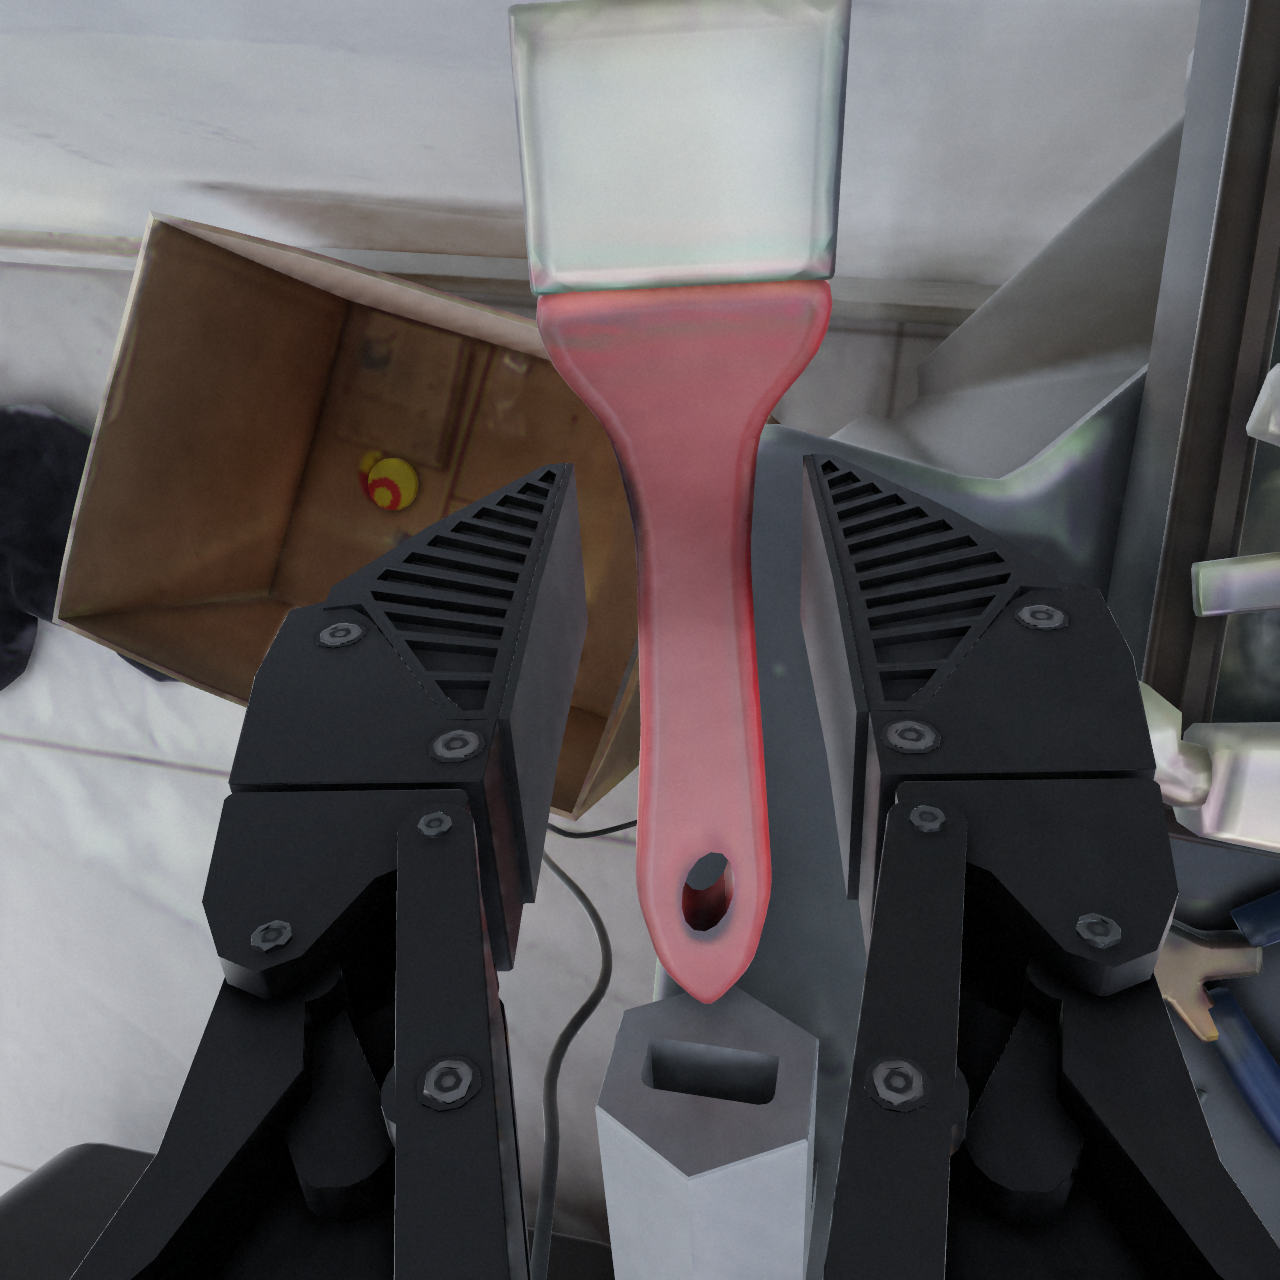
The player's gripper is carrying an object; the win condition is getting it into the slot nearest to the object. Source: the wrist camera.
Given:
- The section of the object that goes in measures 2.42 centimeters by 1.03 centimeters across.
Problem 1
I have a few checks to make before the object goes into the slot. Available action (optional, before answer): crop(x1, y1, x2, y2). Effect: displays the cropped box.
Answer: crop(430, 700, 970, 1240)
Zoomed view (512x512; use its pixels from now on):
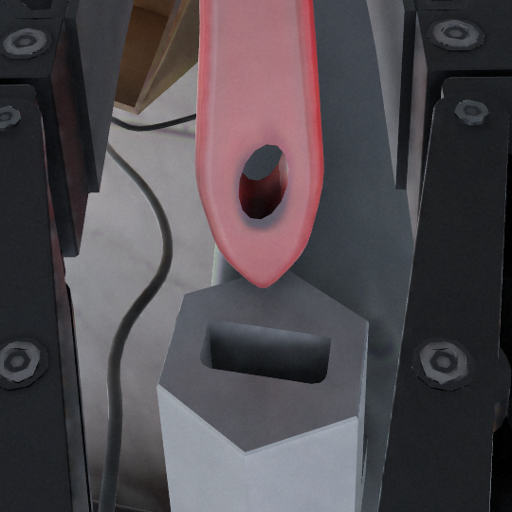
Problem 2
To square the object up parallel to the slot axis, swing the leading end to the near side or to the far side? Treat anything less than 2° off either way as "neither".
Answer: neither
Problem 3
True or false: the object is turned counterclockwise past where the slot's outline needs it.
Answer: True
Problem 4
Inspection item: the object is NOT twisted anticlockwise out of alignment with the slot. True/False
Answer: False
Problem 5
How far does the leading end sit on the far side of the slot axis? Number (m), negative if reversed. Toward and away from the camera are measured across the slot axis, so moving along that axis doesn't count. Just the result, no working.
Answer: +0.0116
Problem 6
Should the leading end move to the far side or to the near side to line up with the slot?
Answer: Near side
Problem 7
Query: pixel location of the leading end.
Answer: (262, 273)
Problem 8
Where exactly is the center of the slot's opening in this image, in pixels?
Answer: (265, 351)
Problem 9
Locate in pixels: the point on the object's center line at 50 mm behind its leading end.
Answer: (256, 80)
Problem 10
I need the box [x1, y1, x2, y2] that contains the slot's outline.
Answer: [196, 318, 332, 386]
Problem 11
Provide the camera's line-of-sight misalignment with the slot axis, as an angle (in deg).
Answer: 38°
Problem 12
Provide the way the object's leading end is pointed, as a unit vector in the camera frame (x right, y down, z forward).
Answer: [0.05, 0.85, 0.52]
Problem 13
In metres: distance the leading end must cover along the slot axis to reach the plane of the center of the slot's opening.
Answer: 0.0095 m
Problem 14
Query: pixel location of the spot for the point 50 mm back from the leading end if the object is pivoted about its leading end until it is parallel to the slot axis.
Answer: (256, 81)
